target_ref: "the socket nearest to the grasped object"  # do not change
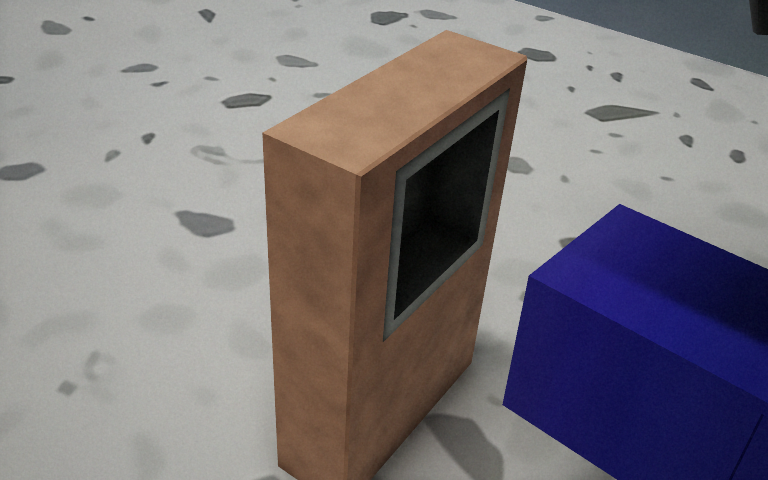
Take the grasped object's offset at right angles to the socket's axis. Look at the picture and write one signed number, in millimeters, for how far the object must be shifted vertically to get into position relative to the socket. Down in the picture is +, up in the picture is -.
-6.4 mm
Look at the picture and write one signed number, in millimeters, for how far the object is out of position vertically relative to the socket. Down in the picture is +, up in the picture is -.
+6.4 mm
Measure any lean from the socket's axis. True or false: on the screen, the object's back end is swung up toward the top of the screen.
False
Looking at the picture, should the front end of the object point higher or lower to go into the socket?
lower
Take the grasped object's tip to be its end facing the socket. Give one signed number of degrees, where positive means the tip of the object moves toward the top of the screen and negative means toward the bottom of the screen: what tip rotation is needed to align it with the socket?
-3
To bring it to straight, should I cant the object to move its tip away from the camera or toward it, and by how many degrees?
Tip toward the camera, 6°
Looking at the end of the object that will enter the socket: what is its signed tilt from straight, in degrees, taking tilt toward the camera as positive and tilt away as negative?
-6°
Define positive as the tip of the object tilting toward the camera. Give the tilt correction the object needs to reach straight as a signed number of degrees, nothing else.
6
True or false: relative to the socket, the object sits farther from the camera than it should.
False
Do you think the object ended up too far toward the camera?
Yes
